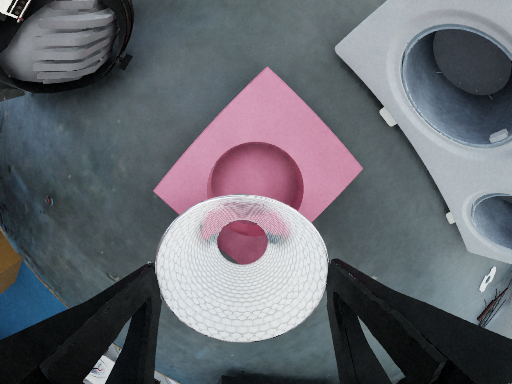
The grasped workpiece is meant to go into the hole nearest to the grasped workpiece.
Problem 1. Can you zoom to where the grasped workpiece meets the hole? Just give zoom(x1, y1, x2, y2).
zoom(90, 114, 360, 384)
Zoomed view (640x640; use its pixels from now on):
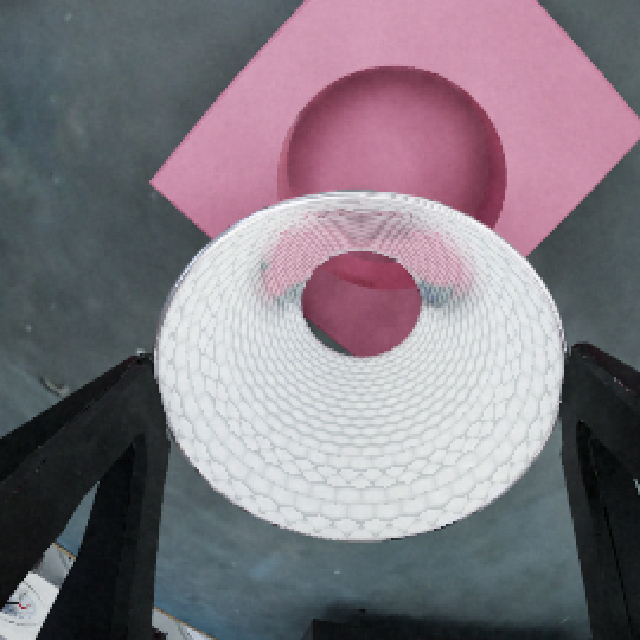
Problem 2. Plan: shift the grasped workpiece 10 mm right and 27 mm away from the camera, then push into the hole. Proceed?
Not yet. That move goes the wrong way. Tilt the grasped workpiece's back end 2° away from the camera, pivoting on its leading end. Shift the grasped workpiece 10 mm right and 27 mm towards the camera. Then push it straight in.
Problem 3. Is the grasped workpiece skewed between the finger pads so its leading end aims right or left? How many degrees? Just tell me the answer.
0°
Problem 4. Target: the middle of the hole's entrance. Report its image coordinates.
x=393, y=183
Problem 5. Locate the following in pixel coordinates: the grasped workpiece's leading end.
x=361, y=305
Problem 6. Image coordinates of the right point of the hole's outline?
x=506, y=172
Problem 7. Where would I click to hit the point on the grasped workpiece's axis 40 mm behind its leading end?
x=360, y=398
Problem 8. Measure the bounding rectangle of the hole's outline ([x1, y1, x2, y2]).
[276, 65, 506, 290]
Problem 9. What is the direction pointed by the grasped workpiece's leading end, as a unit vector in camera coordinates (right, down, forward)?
[-0.05, -0.20, 0.98]
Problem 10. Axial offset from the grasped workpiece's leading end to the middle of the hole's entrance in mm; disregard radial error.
Can't tell exactly from nearly end-on: about 0 to 11 mm. A look from the side would settle it.
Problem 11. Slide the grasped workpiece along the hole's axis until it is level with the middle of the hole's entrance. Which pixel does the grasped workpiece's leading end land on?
x=360, y=295
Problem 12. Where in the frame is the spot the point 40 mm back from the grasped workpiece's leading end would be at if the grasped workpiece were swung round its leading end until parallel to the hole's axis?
x=362, y=404
